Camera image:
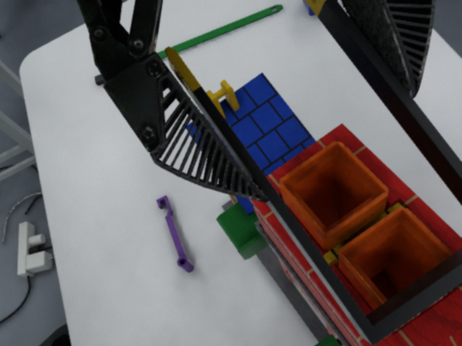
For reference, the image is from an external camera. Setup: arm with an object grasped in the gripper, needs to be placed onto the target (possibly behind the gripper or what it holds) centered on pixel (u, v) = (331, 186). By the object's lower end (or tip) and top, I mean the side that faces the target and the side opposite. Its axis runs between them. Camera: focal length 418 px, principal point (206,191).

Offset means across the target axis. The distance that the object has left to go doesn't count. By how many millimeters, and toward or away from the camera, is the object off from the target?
5.3 mm away from the camera.
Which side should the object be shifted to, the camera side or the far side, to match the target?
The camera side, 5.3 mm.
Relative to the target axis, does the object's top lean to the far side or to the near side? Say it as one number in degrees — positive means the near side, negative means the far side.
18
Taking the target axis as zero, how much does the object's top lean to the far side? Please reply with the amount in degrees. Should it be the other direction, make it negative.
-18
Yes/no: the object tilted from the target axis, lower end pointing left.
Yes
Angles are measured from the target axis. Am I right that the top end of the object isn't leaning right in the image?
No
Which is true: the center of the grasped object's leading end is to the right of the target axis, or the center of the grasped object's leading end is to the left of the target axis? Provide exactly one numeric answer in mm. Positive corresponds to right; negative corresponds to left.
-1.1
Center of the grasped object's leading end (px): (327,147)
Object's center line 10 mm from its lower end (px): (333,143)
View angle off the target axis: 24°
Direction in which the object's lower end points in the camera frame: [0.04, 0.09, 0.99]
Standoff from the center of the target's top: 32.9 mm
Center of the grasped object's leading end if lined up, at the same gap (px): (330,157)
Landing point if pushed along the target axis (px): (328,177)
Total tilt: 23°
